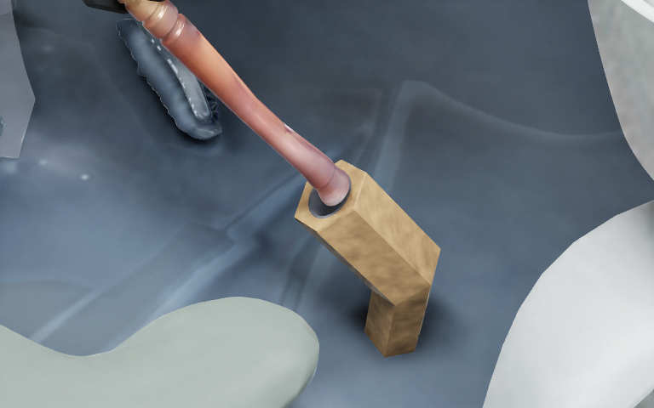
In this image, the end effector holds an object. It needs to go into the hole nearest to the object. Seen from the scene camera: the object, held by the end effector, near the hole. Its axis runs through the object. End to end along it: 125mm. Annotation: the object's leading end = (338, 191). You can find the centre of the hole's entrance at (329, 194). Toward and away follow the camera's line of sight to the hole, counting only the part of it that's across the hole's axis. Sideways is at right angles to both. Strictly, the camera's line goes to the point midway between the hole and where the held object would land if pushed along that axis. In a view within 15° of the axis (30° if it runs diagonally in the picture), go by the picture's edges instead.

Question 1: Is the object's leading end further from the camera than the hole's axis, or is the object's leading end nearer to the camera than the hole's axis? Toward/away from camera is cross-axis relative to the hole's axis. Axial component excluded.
Nearer
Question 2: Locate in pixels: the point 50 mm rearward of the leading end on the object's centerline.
(222, 79)
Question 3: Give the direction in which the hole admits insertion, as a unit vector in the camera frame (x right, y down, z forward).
[0.57, 0.55, 0.60]
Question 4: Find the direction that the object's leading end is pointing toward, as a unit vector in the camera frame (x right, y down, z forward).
[0.58, 0.55, 0.60]
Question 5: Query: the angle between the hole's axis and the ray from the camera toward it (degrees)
53°
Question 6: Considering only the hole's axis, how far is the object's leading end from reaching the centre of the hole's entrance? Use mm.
2.6 mm
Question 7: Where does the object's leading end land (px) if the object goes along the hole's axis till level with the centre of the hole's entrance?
(343, 196)
